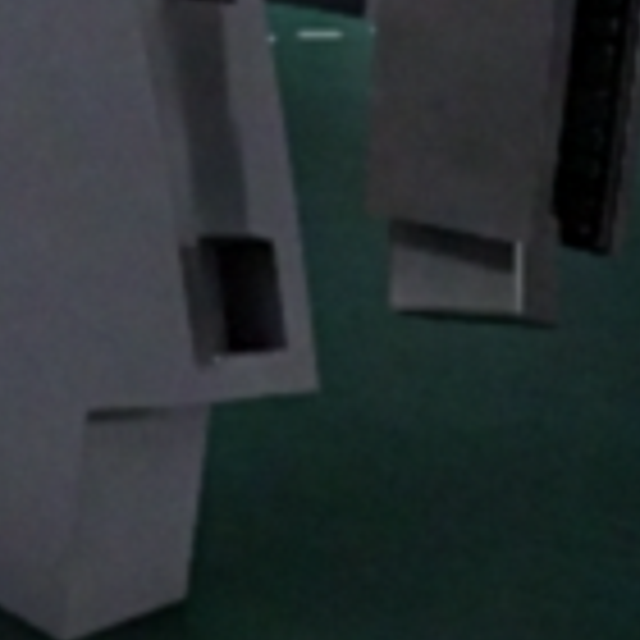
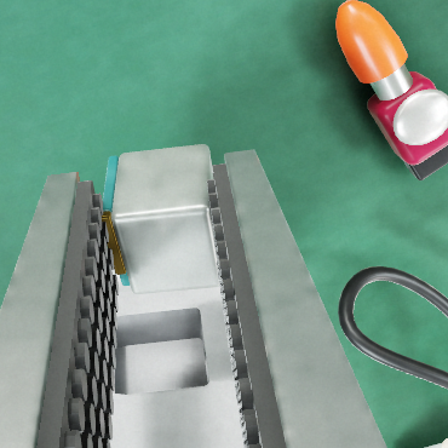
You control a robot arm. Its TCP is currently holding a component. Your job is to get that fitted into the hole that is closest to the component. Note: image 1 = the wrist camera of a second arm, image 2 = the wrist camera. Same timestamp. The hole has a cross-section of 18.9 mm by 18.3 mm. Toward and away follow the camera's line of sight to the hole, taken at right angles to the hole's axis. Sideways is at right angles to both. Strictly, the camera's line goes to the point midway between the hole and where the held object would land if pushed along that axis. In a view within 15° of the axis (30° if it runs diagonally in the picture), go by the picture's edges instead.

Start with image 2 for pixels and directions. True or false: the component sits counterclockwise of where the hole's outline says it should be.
False.
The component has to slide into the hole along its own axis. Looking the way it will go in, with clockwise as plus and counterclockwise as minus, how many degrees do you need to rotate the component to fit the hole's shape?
-5.2°
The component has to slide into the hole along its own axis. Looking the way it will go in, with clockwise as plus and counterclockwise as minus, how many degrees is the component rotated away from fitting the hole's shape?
+5.2°
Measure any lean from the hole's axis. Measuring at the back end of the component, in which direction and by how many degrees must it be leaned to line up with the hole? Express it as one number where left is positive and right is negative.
-4.6°
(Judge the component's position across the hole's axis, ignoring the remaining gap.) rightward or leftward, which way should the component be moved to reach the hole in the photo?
leftward
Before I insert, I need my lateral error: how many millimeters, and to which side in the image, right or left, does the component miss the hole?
5.1 mm, right
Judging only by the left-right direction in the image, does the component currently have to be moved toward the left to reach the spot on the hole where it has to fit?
Yes
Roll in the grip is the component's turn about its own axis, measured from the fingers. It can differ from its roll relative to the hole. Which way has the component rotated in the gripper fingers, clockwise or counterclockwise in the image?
Clockwise
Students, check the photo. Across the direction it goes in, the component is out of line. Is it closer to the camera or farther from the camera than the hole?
Closer
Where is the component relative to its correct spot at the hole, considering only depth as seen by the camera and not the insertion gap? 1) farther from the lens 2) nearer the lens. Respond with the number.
2
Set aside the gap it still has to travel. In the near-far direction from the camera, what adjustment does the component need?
Move it farther from the camera.
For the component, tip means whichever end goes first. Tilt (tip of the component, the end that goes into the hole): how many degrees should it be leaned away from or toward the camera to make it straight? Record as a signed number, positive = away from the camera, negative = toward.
3.4°
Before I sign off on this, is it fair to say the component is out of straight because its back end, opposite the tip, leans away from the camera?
Yes
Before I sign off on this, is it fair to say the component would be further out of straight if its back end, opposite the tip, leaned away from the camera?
Yes
